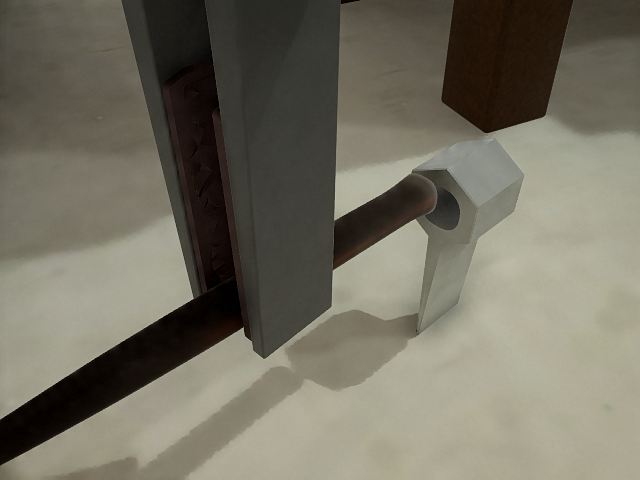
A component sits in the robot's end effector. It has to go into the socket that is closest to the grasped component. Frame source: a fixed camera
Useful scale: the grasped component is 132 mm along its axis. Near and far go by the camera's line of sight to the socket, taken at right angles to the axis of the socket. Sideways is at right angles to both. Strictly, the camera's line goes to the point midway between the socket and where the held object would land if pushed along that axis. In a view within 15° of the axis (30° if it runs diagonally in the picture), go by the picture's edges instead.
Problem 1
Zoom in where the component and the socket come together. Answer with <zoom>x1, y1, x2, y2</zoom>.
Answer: <zoom>300, 100, 520, 320</zoom>
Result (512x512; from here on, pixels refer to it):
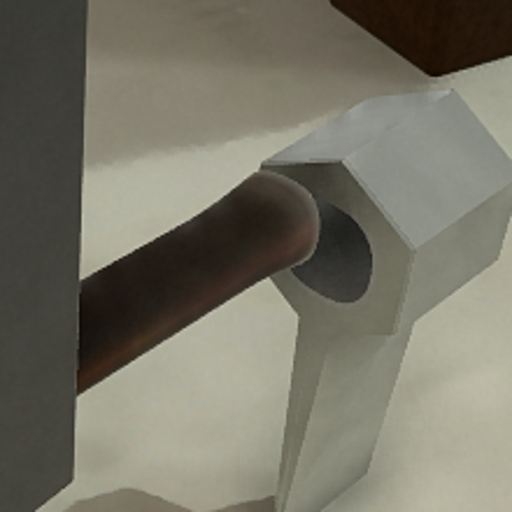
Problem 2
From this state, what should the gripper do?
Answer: Tilt the component's tail end 6.0° further from the camera, pivoting on its leading end. Move the component 6.2 mm toward the bottom of the picture and 3.4 mm further from the camera. Then push it straight in.
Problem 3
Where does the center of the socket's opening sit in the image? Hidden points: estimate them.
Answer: (325, 250)
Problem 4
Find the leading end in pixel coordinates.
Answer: (284, 214)
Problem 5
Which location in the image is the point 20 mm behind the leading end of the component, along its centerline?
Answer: (178, 277)
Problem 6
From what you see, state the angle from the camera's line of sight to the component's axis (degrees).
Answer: 41.9
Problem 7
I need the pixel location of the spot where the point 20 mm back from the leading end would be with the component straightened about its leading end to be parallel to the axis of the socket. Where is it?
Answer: (169, 286)
